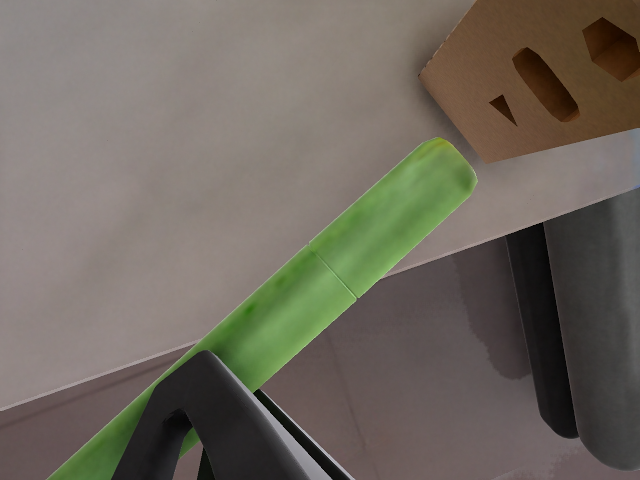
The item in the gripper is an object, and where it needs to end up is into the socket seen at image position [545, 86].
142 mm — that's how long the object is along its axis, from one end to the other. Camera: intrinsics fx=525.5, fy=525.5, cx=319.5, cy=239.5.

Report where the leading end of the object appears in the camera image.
(458, 157)
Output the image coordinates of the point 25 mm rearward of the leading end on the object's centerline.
(374, 233)
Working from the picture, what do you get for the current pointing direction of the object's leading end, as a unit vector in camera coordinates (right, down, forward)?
[0.74, -0.67, 0.01]
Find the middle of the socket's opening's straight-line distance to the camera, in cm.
12.1 cm
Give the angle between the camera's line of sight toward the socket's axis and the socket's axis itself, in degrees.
65.3
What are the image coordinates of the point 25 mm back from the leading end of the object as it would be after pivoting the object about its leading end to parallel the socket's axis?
(370, 229)
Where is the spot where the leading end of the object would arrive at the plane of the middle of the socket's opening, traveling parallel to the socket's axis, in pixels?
(531, 98)
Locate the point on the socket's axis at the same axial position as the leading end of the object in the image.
(465, 150)
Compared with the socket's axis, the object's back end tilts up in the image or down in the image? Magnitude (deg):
2.8° down
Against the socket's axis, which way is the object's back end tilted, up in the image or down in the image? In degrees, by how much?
2.8° down
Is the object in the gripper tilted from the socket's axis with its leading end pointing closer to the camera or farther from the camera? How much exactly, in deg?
3.3° farther
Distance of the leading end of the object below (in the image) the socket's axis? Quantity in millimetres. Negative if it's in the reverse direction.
0
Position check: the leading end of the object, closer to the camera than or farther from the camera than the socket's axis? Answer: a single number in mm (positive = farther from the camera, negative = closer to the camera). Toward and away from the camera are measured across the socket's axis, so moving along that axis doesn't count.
9
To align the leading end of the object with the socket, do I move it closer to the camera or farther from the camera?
closer
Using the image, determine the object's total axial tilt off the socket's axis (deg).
4.3
